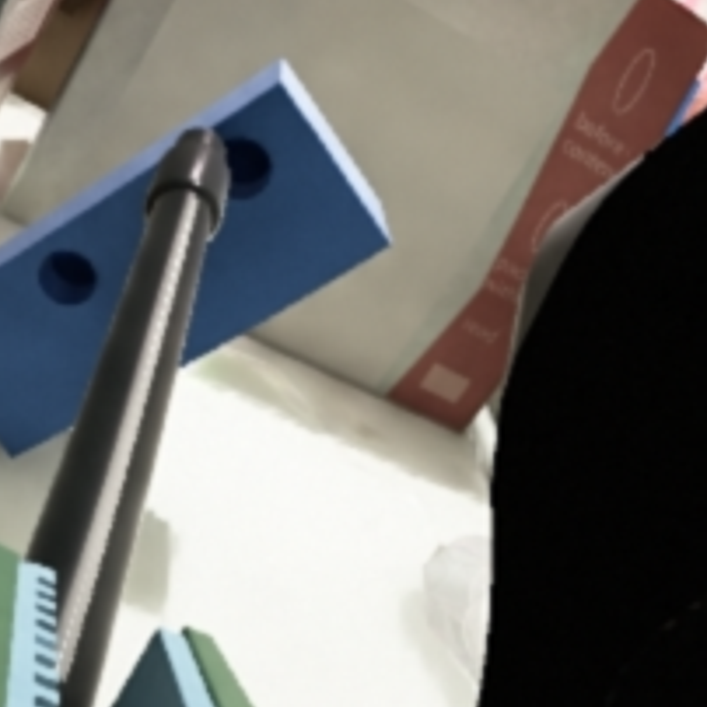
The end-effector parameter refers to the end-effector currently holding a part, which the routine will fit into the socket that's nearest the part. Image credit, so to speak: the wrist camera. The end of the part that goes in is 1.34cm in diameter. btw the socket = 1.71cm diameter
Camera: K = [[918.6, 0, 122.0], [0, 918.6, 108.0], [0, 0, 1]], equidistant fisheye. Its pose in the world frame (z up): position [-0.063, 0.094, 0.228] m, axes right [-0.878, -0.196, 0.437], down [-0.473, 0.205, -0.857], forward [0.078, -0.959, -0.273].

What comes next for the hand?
Tilt the part's back end 7° to the near side, pivoting on its leading end. Move the part 11 mm right and 3 mm to the far side. Then slide it straight in.
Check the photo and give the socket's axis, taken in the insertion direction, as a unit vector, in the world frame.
[0.02, -1.00, 0.00]
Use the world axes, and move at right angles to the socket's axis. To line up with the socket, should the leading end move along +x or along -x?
-x
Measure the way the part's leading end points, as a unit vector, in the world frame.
[0.07, -0.99, 0.12]
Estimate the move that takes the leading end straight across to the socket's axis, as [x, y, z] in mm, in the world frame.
[-11.7, -0.2, -0.2]
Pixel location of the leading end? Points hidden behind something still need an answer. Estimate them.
(200, 149)
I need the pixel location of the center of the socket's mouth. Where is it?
(239, 169)
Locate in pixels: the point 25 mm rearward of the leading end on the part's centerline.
(189, 188)
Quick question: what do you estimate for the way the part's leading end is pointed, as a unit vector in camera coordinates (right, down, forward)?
[0.18, -0.34, 0.92]
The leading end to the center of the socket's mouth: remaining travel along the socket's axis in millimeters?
Unclear from this far: roughly 0 to 7 mm. A closer look would settle it.
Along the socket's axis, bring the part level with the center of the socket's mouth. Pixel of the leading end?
(200, 148)
